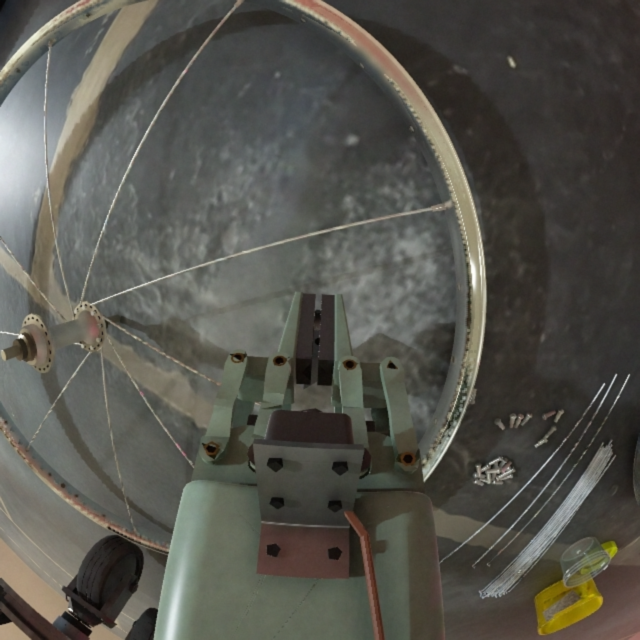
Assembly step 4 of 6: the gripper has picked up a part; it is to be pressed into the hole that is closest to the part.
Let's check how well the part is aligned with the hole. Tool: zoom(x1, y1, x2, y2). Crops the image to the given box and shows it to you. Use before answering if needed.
zoom(270, 270, 370, 370)
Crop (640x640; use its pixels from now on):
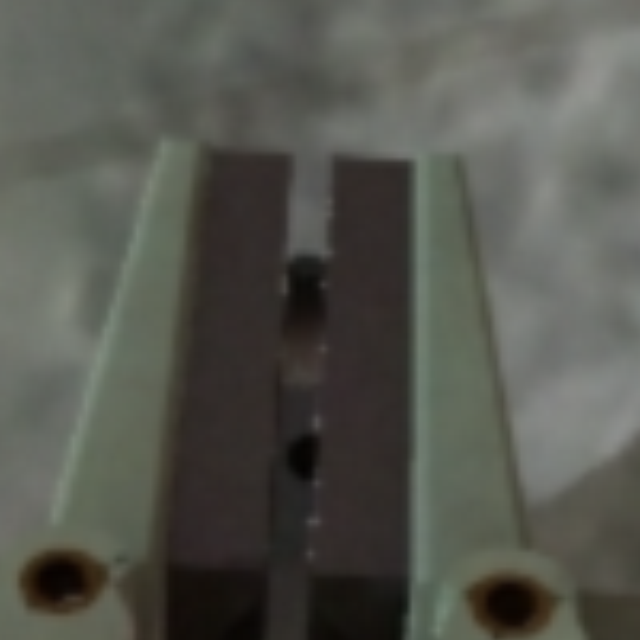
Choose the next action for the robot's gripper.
Shift the part 2.8 mm to the right and 4.1 mm toward the viewer. Then push it straight in.
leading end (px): (300, 370)
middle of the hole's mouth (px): (319, 458)
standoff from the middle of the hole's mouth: 7.9 mm
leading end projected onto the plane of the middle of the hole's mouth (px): (294, 428)
